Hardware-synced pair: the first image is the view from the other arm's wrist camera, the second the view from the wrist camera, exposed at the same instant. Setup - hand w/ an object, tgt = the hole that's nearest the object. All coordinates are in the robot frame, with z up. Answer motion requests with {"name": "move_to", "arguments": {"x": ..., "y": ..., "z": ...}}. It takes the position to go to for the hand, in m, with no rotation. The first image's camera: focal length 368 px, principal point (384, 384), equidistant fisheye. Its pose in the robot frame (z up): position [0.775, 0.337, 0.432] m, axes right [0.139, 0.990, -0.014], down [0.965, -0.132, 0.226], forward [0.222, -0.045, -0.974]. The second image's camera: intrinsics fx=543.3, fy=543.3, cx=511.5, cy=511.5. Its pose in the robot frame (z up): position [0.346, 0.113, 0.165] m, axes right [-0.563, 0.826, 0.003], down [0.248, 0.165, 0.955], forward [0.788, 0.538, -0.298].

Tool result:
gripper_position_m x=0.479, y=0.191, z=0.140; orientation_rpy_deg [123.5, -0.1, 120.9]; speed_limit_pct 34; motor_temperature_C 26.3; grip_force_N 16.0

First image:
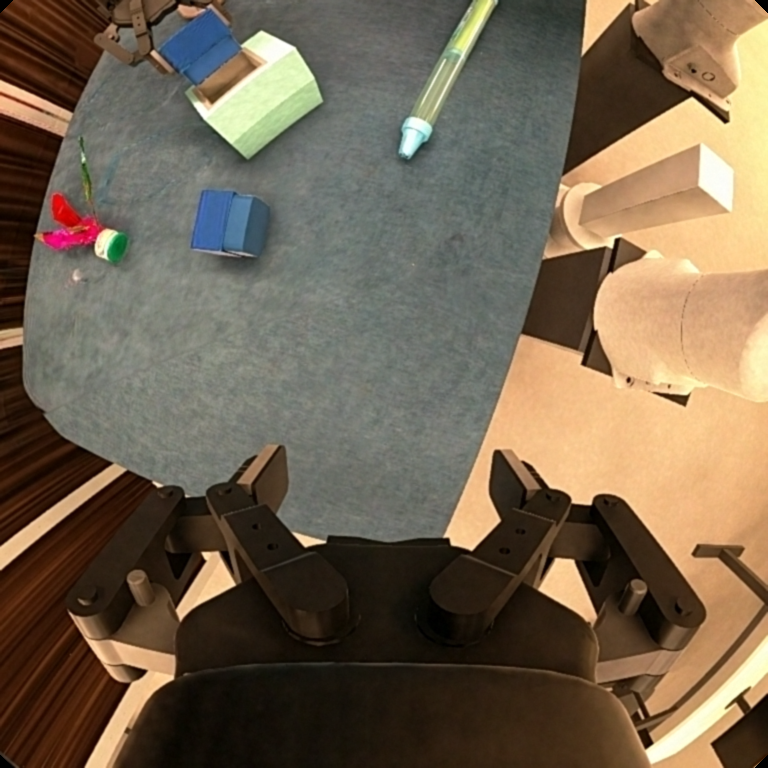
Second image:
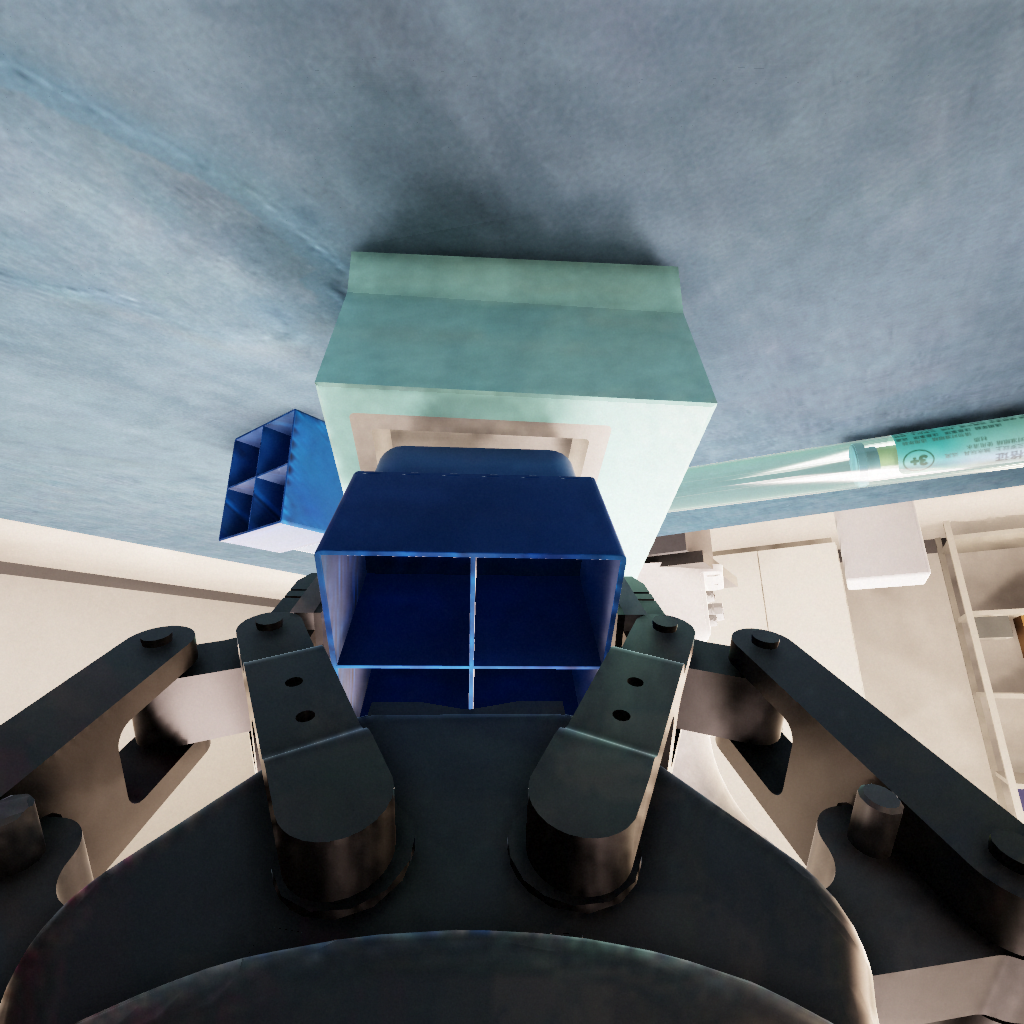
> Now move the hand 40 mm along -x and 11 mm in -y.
{"name": "move_to", "arguments": {"x": 0.439, "y": 0.180, "z": 0.140}}

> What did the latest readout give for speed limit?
34%
